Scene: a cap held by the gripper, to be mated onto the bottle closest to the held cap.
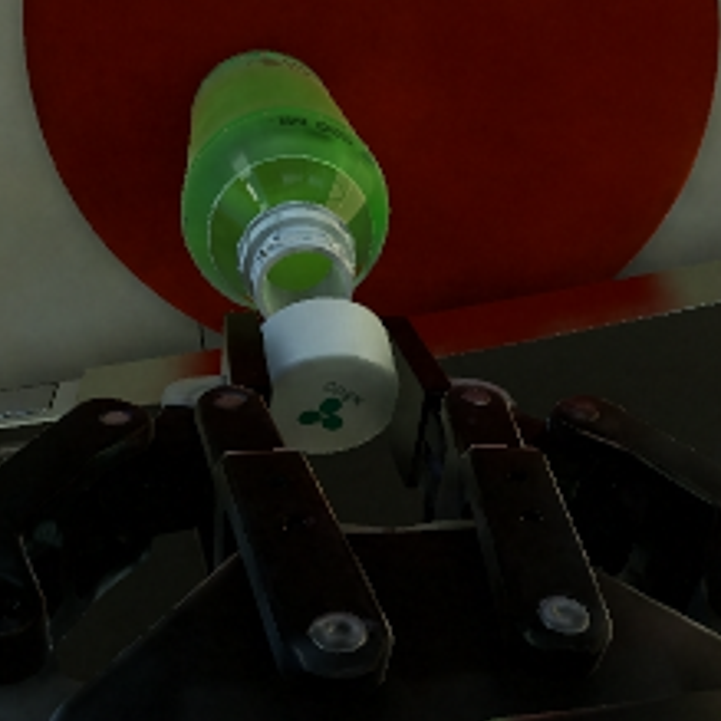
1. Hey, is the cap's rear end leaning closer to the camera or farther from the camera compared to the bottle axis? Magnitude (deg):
14° farther
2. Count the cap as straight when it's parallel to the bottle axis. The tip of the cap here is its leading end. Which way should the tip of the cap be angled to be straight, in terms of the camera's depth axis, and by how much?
Away from the camera, 14°
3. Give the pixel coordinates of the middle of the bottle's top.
(304, 290)
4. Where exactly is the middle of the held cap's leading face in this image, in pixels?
(318, 349)
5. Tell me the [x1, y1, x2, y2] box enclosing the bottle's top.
[255, 244, 353, 334]
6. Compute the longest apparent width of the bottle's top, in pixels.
100
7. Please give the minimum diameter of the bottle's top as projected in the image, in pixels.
90
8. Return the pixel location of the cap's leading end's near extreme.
(306, 296)
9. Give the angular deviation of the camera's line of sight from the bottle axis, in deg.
26
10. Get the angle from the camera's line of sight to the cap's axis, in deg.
44
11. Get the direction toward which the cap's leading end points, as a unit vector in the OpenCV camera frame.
[0.01, -0.62, 0.78]
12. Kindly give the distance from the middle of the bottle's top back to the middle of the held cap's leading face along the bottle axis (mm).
30
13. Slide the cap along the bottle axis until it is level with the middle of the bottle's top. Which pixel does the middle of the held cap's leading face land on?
(305, 290)
